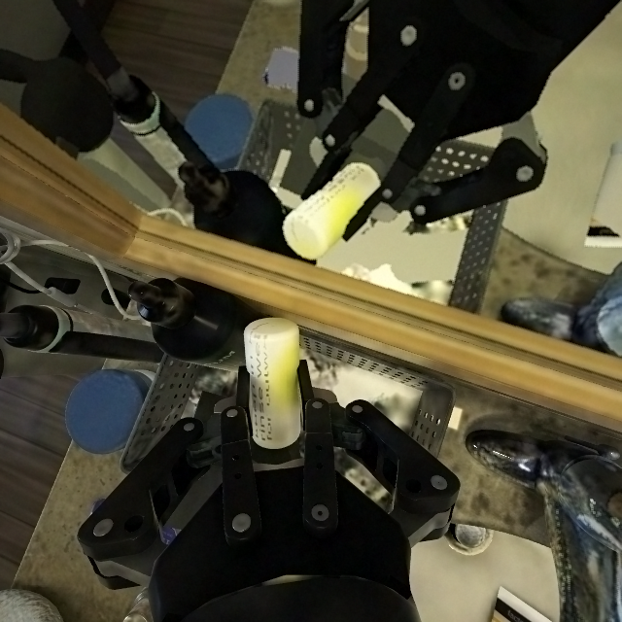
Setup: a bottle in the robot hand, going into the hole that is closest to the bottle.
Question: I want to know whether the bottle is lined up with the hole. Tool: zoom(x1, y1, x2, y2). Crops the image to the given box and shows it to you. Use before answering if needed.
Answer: zoom(200, 290, 430, 520)
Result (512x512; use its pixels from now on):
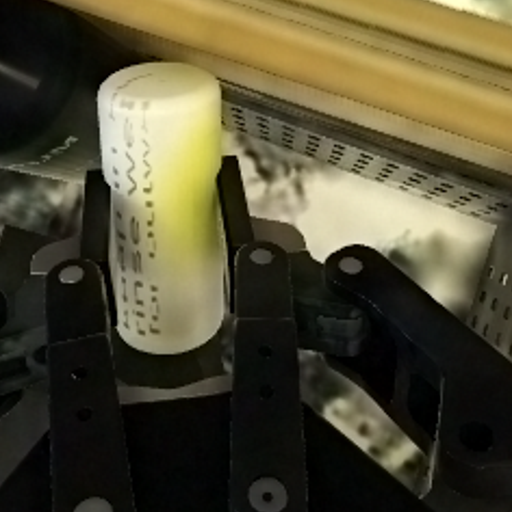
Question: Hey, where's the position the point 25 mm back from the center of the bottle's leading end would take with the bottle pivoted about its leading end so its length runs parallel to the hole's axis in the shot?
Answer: (201, 250)
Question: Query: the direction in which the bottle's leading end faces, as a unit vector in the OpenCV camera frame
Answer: [0.02, 0.93, 0.36]
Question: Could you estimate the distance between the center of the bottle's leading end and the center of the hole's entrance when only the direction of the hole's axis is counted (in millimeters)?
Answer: 14.7
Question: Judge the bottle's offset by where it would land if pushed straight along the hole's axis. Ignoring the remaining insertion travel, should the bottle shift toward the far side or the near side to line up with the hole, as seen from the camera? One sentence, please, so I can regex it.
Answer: It should shift toward the far side.
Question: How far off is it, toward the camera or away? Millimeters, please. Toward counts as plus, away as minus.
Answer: +2.1 mm
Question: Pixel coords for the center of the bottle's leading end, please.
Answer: (170, 323)
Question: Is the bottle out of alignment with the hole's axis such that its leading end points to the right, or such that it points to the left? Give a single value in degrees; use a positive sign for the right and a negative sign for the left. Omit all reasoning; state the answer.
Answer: 21
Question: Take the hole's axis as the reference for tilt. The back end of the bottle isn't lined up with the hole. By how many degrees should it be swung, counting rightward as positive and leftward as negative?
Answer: +21°
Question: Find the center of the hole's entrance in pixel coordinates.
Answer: (152, 359)
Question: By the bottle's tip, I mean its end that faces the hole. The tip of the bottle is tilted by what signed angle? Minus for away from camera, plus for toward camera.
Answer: -13°
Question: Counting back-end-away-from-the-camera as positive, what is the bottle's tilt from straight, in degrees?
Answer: -13 degrees
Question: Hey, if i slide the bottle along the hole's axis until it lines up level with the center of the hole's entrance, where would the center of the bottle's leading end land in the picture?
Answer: (152, 364)
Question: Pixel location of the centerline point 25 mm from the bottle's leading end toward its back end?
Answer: (165, 252)
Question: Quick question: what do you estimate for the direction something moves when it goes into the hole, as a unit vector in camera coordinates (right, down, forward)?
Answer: [-0.38, 0.90, 0.19]
